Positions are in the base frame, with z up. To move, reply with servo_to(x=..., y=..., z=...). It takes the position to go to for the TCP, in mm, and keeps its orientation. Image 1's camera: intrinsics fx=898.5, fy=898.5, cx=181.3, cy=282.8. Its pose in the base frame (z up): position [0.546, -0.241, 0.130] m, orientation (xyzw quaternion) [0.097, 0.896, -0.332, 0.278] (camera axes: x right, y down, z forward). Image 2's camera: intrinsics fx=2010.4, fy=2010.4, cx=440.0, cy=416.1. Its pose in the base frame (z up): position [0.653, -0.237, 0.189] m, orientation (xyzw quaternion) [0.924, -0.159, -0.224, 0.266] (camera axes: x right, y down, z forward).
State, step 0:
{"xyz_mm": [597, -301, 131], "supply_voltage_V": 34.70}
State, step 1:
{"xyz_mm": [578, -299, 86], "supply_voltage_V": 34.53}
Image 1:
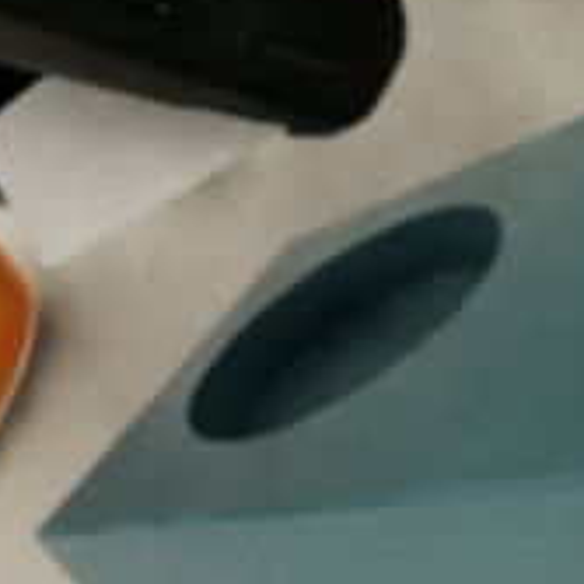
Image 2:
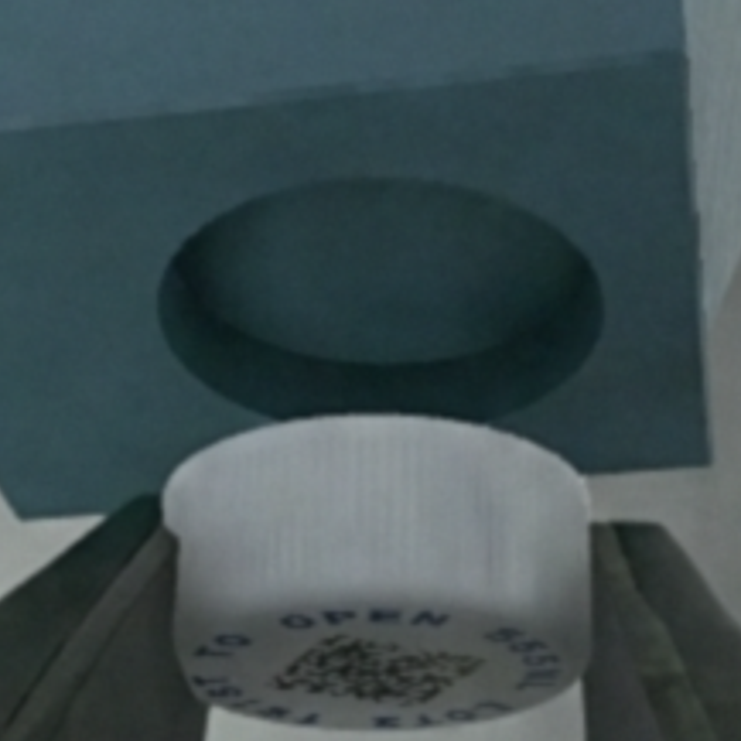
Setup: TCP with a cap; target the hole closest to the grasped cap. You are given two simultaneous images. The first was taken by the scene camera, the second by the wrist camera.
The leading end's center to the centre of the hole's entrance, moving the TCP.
servo_to(x=574, y=-293, z=68)
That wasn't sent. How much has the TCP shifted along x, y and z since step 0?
[-19, 2, -45]
